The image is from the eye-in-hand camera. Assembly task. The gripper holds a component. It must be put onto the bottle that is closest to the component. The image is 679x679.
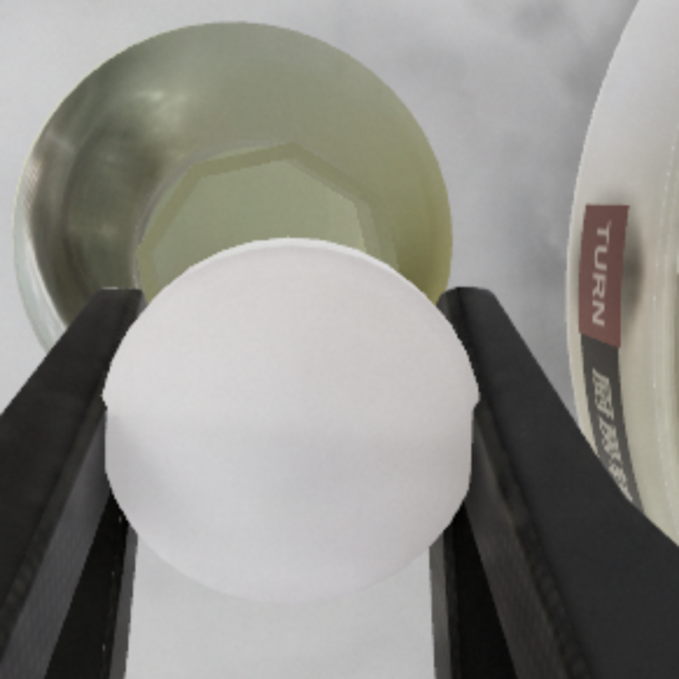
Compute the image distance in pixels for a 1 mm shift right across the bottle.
10.5

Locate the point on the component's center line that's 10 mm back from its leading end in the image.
(291, 432)

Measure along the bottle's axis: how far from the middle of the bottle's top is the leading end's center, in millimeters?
Can't tell exactly from nearly end-on: probably 0 to 9 mm. A side view would help.

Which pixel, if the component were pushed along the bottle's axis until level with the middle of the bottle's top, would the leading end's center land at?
(284, 394)

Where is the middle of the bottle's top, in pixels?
(271, 275)

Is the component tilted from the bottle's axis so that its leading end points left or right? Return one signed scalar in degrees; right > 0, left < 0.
+6

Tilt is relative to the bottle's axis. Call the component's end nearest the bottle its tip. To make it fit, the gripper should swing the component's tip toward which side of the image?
Left

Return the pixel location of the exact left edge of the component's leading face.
(117, 400)

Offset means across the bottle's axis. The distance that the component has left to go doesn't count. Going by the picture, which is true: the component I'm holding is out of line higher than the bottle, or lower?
lower

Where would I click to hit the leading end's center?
(290, 404)
